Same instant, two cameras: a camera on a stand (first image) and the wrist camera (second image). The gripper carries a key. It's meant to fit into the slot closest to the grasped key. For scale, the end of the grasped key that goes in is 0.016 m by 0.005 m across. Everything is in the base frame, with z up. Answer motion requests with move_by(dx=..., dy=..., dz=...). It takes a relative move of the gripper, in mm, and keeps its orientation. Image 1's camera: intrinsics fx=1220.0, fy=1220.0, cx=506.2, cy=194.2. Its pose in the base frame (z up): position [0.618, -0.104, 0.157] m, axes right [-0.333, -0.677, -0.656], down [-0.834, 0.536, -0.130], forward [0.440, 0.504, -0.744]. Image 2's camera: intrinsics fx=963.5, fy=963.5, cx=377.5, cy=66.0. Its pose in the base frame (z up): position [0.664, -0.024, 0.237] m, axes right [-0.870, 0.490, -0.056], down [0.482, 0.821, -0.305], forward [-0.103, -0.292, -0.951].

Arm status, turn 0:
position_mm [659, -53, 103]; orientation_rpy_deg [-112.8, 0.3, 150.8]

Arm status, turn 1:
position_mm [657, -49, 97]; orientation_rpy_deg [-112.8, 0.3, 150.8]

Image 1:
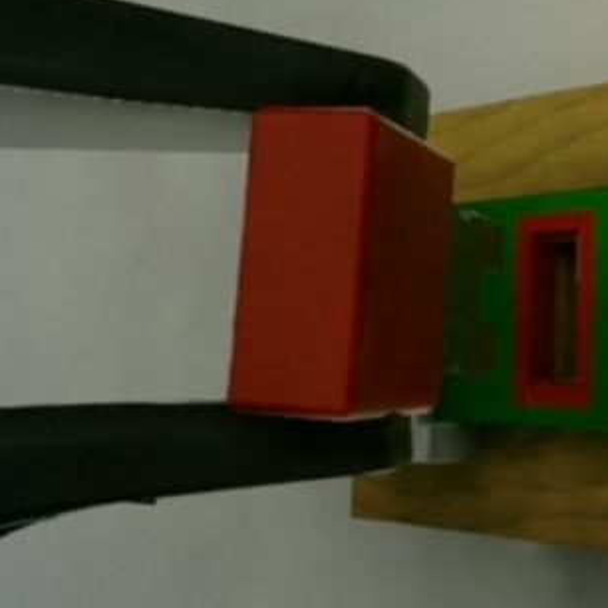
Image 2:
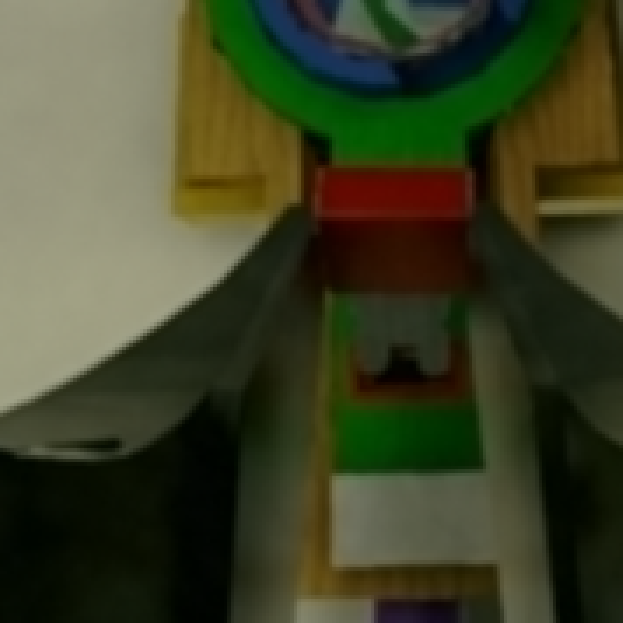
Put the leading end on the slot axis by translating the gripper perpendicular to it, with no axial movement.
move_by(dx=0, dy=0, dz=0)
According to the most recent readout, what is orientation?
[-112.8, 0.3, 150.8]
